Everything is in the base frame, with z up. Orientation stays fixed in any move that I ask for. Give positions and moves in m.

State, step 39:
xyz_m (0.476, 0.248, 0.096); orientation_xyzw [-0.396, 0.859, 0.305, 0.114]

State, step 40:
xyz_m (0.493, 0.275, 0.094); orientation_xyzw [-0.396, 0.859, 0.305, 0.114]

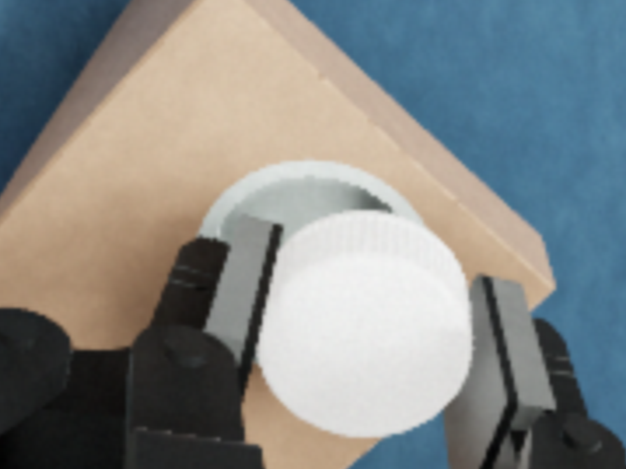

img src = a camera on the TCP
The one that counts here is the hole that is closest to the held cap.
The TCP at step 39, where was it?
(0.476, 0.248, 0.096)
